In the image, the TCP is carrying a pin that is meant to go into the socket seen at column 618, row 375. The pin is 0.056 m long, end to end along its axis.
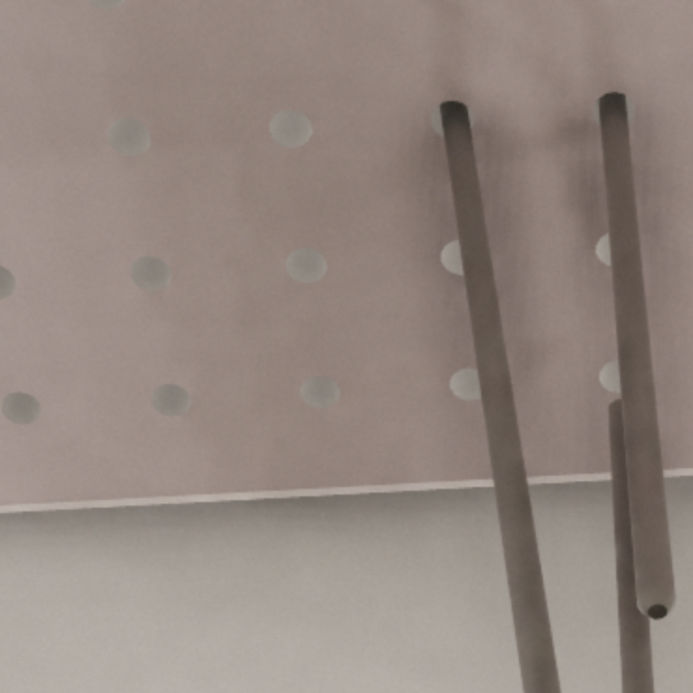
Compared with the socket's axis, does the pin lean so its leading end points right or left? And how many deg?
right, 0.7°

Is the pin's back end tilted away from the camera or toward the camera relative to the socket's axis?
away

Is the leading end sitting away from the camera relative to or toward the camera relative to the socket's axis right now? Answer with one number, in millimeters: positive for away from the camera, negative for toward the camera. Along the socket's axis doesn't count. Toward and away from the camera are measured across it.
-4

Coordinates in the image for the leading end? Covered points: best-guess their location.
(621, 403)

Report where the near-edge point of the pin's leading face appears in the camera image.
(620, 392)

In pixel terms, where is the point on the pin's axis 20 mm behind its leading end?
(634, 628)

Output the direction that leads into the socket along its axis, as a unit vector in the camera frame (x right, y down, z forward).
[-0.04, -0.55, 0.84]

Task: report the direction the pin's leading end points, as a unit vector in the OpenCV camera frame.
[-0.03, -0.59, 0.81]

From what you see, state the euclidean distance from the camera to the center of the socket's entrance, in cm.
14.2 cm

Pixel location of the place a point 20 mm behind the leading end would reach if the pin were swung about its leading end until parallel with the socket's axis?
(637, 613)

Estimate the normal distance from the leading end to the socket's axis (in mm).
4 mm
